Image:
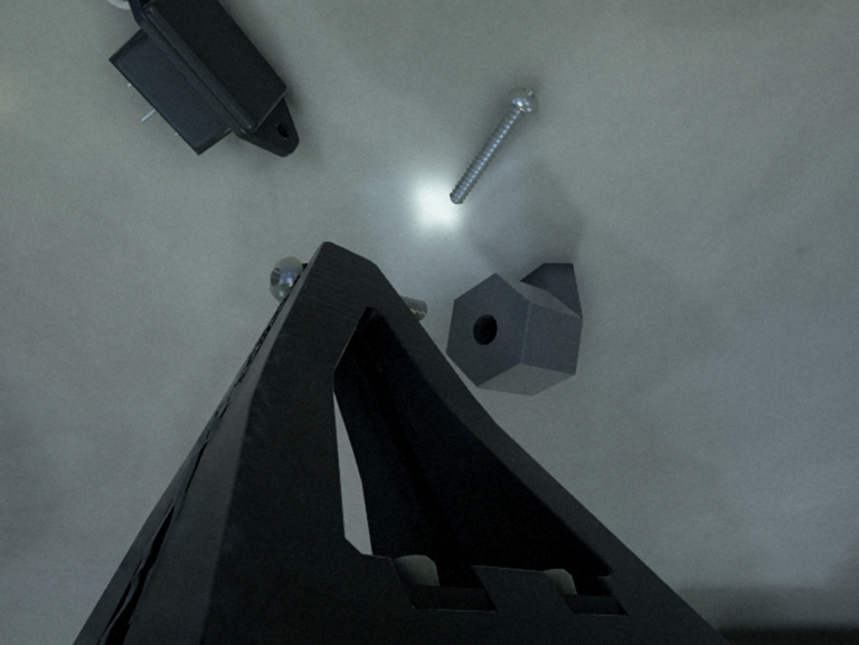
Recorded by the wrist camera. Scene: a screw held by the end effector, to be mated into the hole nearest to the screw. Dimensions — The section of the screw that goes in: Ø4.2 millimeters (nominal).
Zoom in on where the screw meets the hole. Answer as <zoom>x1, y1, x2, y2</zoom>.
<zoom>350, 200, 590, 440</zoom>
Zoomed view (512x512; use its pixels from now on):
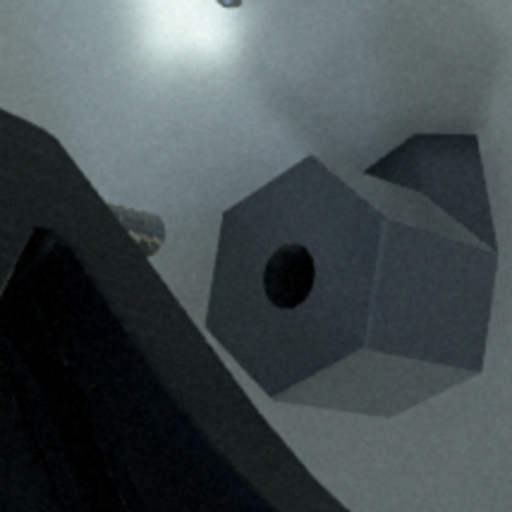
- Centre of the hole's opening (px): (288, 276)
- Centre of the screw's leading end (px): (157, 237)
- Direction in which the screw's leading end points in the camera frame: [0.71, 0.15, 0.68]
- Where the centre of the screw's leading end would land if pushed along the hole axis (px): (343, 283)
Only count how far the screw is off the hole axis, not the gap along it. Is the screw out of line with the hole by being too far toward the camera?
Yes
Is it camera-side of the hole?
Yes.
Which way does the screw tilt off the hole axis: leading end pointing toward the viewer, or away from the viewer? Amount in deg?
0°
